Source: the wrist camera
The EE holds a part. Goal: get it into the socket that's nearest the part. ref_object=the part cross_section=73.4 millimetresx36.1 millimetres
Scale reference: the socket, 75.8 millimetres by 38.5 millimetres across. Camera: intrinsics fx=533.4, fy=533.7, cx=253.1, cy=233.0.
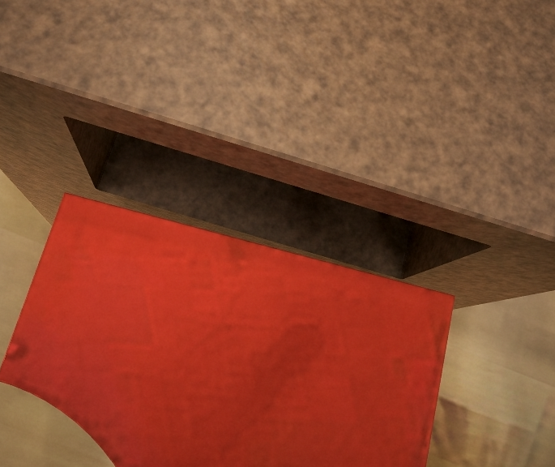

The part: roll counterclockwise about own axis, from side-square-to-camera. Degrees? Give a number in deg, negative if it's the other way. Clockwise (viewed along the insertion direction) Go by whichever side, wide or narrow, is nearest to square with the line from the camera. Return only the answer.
0
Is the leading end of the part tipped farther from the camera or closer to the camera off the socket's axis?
closer
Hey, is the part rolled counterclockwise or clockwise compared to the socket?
counterclockwise
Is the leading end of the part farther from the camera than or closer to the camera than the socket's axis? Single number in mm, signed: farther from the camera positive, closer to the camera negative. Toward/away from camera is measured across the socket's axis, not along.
+8.4
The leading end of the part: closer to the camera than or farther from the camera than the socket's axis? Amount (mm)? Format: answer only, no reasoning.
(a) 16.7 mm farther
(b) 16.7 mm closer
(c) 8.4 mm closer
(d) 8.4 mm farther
d
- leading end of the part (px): [254, 260]
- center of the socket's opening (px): [265, 213]
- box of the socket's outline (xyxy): [62, 115, 493, 279]
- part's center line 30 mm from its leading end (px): [216, 403]
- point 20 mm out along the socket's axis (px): [239, 309]
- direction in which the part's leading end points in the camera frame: [0.25, -0.94, 0.24]
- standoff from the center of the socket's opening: 8.2 mm
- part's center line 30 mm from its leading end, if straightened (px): [215, 403]
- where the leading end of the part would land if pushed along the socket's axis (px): [263, 225]
